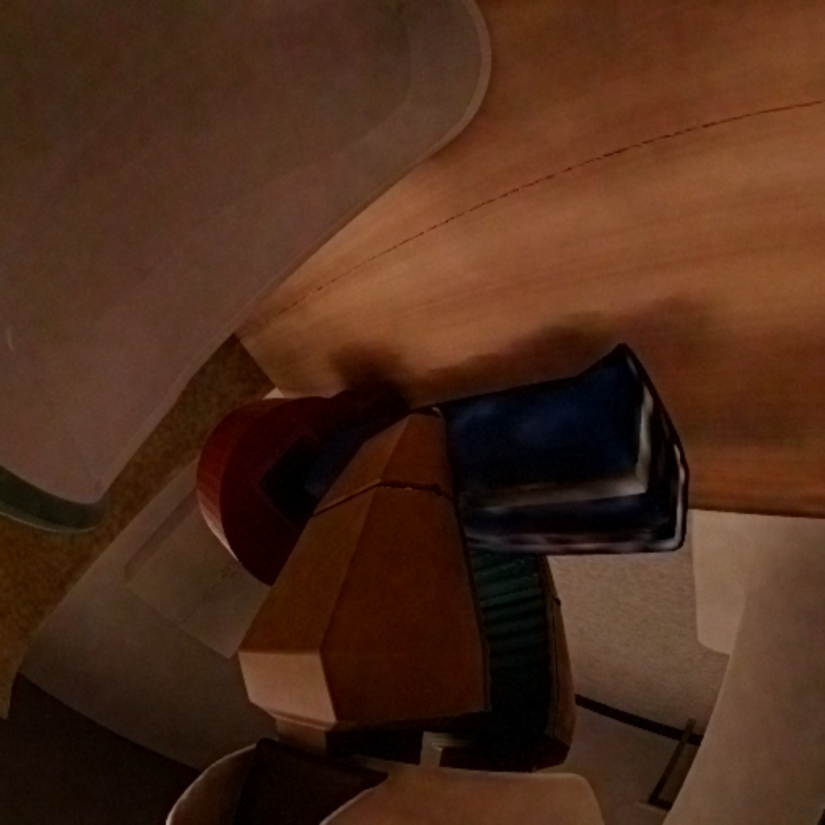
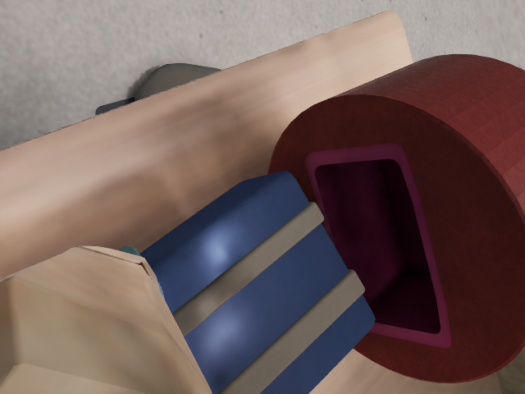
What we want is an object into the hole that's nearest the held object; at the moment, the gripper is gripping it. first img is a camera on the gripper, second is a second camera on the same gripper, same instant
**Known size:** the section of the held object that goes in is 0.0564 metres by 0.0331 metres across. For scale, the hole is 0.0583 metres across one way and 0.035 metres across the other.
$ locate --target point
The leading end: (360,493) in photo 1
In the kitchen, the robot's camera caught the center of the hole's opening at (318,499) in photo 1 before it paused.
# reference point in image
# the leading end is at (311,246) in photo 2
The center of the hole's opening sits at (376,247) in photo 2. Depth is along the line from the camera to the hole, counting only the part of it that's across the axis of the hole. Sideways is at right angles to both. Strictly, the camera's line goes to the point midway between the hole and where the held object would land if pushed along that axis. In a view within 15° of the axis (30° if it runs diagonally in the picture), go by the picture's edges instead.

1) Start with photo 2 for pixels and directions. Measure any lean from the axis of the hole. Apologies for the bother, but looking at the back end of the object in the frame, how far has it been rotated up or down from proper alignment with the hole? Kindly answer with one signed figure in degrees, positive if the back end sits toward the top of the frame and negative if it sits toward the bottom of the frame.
-5°
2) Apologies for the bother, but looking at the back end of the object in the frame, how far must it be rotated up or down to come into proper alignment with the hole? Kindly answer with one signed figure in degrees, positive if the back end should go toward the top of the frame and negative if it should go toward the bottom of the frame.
+5°
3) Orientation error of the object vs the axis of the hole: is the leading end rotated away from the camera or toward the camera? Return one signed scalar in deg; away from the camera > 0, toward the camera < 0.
-12
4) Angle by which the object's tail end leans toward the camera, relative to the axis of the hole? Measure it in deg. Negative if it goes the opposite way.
-12
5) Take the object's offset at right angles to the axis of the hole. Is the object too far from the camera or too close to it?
Too far from the camera, by 8.5 mm.
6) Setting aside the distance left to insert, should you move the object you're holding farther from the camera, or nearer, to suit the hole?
Nearer
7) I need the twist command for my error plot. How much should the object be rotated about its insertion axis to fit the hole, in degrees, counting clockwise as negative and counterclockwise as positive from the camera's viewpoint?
-9°
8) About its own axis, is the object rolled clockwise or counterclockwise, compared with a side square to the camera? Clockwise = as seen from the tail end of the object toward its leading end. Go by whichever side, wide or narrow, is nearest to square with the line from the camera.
clockwise
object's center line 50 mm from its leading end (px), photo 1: (429,486)
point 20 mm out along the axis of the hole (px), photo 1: (339,507)
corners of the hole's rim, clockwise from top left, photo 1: (306,431), (373,510), (332,560), (255,484)
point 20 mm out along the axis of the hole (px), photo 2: (338,276)
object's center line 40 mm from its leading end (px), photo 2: (216,326)
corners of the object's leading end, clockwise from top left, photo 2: (244,178), (295,165), (385,321), (322,310)
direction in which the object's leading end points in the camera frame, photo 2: [0.72, -0.53, 0.45]
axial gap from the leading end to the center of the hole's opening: 14.7 mm
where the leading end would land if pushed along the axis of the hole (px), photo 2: (339,227)
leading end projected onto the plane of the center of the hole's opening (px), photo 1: (344,488)
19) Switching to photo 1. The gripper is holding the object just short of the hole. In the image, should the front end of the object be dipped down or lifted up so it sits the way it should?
up
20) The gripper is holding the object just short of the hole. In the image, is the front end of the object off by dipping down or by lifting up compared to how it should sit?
down
